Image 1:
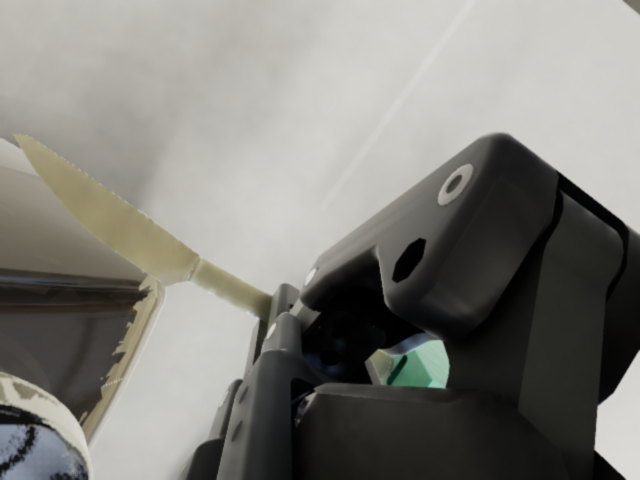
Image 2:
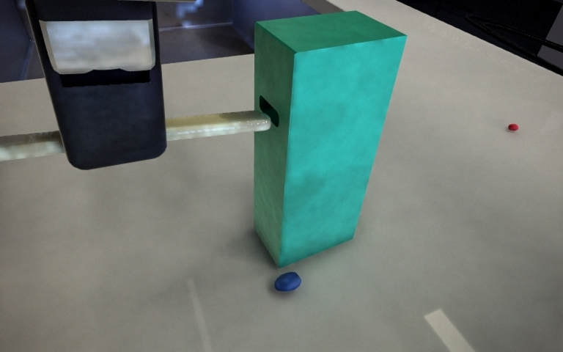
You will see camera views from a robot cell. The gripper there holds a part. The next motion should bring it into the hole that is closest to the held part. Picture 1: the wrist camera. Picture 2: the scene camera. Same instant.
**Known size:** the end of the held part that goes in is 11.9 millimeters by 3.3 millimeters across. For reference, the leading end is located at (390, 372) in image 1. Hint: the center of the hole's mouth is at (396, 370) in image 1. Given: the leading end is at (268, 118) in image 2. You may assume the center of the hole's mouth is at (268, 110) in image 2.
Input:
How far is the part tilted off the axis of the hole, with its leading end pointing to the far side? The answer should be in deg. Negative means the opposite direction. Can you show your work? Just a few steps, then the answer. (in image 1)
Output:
If it were straight, the part would be seen about 67° from end-on
It's seen about 61° from end-on
Its tail end leans 67 - 61 = 6° to the near side, so its leading end points to the far side
=> 6
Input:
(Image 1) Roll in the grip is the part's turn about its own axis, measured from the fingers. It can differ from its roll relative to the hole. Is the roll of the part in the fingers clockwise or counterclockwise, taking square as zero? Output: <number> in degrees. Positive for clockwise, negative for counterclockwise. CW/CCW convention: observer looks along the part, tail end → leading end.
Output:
-13
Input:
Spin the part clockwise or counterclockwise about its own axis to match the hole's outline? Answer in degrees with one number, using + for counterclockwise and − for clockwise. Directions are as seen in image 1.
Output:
-12
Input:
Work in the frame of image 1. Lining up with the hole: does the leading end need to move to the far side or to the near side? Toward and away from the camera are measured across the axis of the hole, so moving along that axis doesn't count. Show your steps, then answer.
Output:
Image 1: leading end at (390, 372), hole at (396, 370)
Image 2: leading end at (268, 118), hole at (268, 110)
Let g be the gap along the axis, d the offset away from image 1's camera, and s the offset downward in image 1
s ≈ 2.0 mm
In image 1 it looks 2.0 mm out along the axis: 0.92 g + 0.4 d = 2.0
In image 2 it looks 2.3 mm across the axis (down is positive): 0.97 d + 0.24 s = 2.3
Solving: g = 1.4 mm, d = 1.9 mm
=> near side
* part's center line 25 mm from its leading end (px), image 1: (336, 342)
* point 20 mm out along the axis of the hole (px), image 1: (352, 345)
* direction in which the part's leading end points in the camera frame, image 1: [0.83, 0.52, 0.20]
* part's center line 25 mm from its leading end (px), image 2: (186, 127)
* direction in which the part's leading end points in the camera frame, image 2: [0.89, -0.16, 0.43]
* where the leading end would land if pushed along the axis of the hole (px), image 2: (272, 118)
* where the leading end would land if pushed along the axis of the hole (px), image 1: (392, 374)
